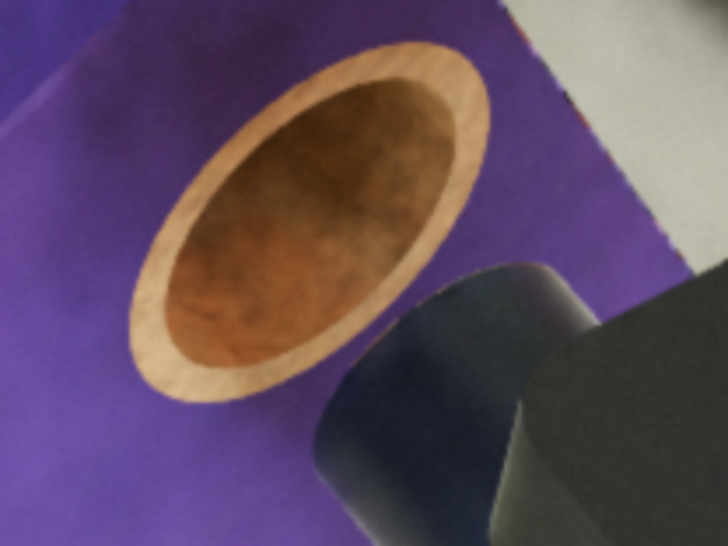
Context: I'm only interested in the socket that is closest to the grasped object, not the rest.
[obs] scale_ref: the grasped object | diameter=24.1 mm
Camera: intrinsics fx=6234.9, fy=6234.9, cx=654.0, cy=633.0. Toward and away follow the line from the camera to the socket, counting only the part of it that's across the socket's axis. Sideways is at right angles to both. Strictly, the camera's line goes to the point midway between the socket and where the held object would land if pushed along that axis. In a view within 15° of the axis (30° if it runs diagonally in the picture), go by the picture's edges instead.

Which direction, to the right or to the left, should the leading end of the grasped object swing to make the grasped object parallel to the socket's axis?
Left
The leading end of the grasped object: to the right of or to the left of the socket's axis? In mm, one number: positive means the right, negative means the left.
-1.3
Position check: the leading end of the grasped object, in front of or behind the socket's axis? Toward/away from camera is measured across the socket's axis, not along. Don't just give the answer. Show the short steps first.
Leading end at (436, 374), socket at (312, 225)
Gap along the axis ≈ 18.6 mm
Pushed straight in, it lands at (287, 224)
Its miss has a component of 18.0 px toward the viewer
Scale that way ≈ 6.5 px/mm
Offset = 18.0 / 6.5 = 2.8 mm
Answer: In front
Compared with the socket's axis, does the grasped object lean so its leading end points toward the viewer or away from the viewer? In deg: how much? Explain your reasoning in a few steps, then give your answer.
If it were straight, the grasped object would be seen about 62° from end-on
It's seen about 65° from end-on
Its rear end leans 65 - 62 = 3° away from the viewer, so its leading end points toward the viewer
Answer: Toward, 3 degrees
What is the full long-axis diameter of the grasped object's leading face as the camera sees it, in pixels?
313 px
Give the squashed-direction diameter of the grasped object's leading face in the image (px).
135 px
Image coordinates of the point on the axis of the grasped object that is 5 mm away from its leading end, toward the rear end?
(475, 419)
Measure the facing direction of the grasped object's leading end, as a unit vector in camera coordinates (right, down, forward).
[-0.60, -0.70, 0.38]
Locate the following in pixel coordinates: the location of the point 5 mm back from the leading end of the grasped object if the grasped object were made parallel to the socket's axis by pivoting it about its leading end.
(477, 415)
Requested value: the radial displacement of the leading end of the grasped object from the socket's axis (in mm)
3.1 mm
